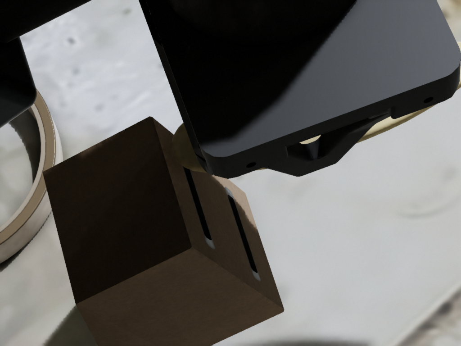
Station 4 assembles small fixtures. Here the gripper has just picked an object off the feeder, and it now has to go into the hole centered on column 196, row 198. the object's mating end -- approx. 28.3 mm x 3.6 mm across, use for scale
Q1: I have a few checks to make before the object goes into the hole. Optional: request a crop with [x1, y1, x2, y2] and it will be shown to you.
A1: [40, 50, 300, 310]
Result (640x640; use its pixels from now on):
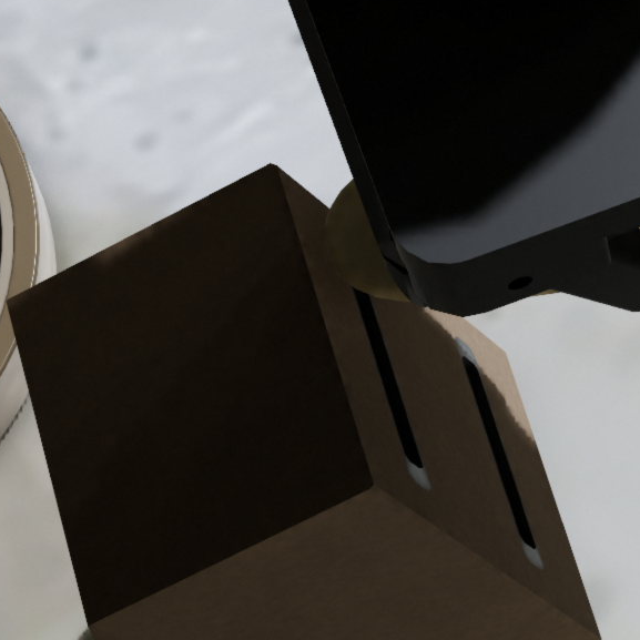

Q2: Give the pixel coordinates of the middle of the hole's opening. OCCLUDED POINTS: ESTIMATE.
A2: x=384, y=365

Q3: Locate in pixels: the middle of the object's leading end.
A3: x=329, y=253

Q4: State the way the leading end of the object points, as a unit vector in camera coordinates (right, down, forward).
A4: [-0.95, 0.31, -0.08]

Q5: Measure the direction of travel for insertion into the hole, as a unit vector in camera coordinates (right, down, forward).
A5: [-0.87, 0.43, 0.25]

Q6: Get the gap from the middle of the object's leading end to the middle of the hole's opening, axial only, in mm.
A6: 3 mm

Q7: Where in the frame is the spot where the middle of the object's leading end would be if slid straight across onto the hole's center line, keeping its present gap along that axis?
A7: x=402, y=356

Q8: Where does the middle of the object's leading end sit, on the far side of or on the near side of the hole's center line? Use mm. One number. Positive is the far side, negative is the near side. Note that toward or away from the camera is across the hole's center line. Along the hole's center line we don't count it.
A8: -8

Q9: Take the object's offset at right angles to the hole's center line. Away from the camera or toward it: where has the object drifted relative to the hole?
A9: Toward it

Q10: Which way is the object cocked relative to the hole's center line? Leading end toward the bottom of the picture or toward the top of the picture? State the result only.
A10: up

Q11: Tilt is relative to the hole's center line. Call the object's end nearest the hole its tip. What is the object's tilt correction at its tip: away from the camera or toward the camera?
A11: The tip needs 19° away from the camera.

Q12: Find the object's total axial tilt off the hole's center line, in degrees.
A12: 21°
